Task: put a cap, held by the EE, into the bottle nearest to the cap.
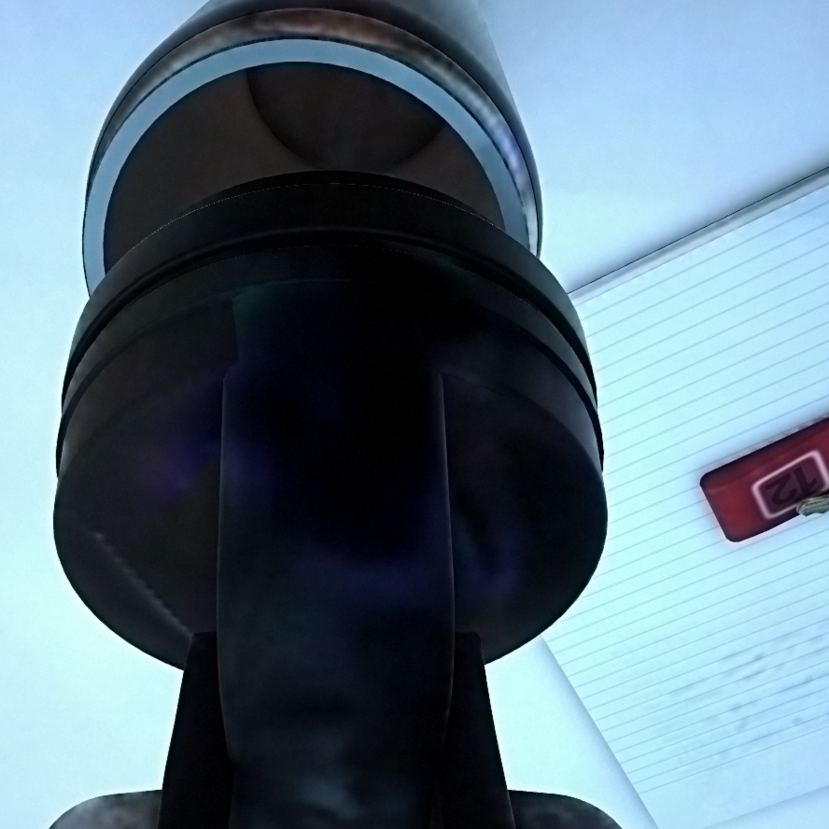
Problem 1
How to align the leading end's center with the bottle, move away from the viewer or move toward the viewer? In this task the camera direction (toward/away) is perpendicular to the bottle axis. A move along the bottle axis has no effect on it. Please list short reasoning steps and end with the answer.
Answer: Leading end at (330, 361), bottle at (305, 271)
Gap along the axis ≈ 25.7 mm
Pushed straight in, it lands at (339, 300)
Its miss has a component of 21.2 px away from the viewer
Scale that way ≈ 5.41 px/mm
Offset = 21.2 / 5.41 = 3.9 mm
Final answer: Toward
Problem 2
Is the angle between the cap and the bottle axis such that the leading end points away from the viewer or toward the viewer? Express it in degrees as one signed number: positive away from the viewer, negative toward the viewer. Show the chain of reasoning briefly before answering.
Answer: If it were straight, the cap would be seen about 25° from end-on
It's seen about 43° from end-on
Its back end leans 43 - 25 = 18° away from the viewer, so its leading end points toward the viewer
Final answer: -18
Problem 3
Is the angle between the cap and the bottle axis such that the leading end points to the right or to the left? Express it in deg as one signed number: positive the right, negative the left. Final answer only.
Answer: -7
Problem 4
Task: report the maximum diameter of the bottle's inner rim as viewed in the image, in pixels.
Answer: 408
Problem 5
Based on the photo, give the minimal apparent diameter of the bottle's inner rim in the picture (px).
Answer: 384
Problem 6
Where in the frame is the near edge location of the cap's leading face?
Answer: (380, 174)
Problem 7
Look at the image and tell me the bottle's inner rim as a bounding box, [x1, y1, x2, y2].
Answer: [102, 59, 509, 450]
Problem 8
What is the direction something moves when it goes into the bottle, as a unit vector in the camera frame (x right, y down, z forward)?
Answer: [0.04, -0.48, 0.88]
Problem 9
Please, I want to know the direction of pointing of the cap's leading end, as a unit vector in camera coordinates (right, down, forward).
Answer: [-0.03, -0.74, 0.67]
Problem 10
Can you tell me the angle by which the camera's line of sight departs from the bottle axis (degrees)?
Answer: 21
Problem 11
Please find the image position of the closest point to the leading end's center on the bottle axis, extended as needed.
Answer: (291, 329)
